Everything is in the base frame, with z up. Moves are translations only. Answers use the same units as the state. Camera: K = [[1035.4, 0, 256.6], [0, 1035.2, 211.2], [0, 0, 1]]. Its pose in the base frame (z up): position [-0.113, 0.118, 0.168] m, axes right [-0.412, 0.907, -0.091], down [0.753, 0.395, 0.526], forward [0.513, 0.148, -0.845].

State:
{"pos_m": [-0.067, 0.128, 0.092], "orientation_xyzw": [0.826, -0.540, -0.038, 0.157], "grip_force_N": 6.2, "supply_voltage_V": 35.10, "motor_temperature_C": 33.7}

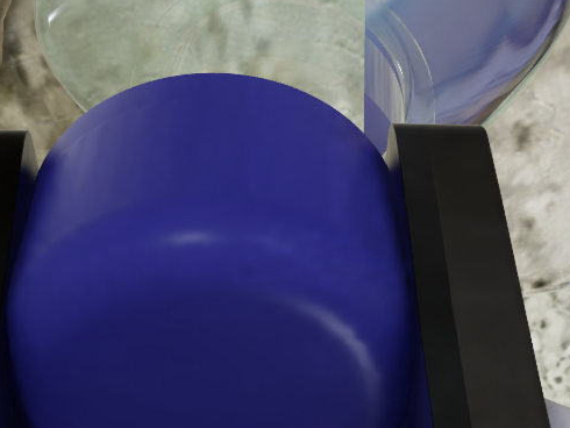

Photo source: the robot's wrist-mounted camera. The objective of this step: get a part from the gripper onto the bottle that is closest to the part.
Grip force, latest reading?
6.2 N
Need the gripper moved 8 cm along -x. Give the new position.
[-0.147, 0.128, 0.092]
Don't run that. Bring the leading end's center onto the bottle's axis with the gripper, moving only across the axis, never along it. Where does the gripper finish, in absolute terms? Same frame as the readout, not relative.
[-0.068, 0.132, 0.092]
